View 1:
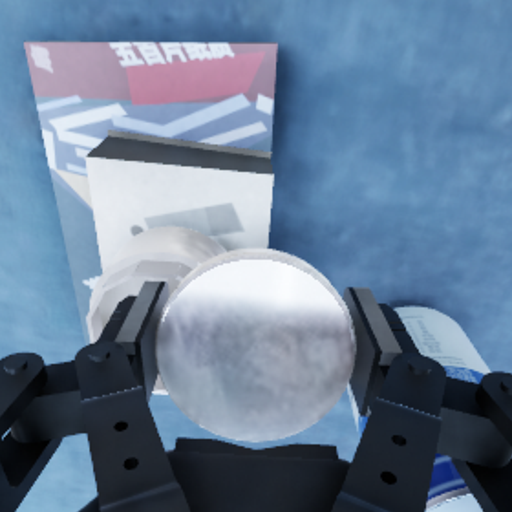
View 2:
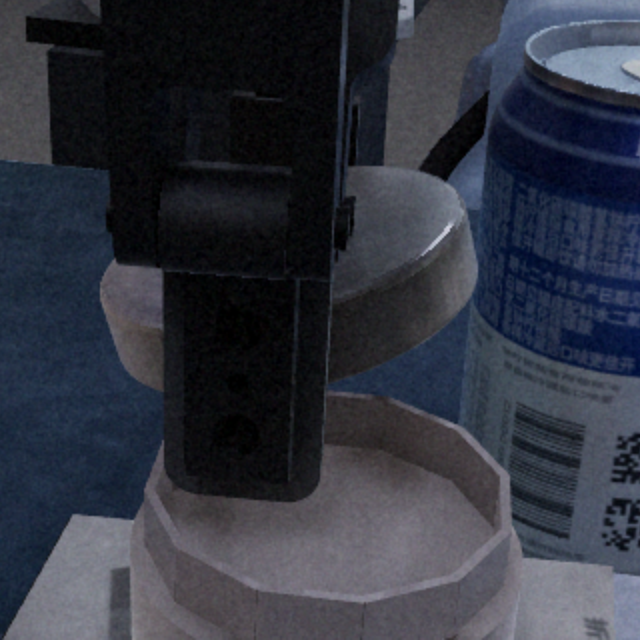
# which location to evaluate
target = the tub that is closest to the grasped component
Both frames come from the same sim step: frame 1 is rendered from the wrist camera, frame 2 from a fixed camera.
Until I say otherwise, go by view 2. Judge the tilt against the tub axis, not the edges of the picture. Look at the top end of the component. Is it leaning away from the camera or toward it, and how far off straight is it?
Away from the camera, 2 degrees
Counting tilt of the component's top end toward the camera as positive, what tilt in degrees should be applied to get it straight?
2°
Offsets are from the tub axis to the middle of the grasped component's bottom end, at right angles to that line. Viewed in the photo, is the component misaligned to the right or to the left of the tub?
Left
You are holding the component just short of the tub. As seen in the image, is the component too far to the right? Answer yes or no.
No
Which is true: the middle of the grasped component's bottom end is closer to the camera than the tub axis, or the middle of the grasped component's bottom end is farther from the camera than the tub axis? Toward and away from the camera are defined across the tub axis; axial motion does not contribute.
Farther
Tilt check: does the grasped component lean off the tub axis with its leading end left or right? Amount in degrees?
15 deg right
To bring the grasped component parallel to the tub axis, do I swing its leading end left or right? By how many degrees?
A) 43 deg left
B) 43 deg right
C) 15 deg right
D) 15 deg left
D
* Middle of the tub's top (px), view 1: (159, 338)
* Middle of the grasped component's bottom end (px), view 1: (253, 340)
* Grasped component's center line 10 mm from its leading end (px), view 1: (253, 351)
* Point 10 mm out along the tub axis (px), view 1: (153, 355)
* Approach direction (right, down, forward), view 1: [0.08, -0.55, 0.83]
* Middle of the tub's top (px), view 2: (330, 481)
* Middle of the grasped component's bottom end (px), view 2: (296, 308)
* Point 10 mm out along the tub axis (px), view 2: (333, 420)
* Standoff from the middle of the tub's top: 10 mm
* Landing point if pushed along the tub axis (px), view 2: (294, 364)
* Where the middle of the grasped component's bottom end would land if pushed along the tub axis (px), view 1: (254, 323)
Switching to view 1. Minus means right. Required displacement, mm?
31 mm
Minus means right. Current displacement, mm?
-31 mm
